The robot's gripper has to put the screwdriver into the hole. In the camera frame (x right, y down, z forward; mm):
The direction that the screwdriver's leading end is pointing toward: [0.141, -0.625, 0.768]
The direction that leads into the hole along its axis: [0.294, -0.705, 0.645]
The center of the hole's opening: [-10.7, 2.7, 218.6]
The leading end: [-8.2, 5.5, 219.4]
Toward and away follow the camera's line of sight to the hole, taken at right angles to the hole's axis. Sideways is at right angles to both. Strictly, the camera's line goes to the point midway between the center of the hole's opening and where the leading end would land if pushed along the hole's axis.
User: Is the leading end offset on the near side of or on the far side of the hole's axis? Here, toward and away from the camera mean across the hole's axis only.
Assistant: Far side
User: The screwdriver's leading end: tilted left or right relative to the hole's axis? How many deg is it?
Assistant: 6° left
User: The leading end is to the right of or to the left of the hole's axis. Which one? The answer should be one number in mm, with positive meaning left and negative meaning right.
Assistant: -4
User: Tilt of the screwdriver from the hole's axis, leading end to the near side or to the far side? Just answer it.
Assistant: Far side
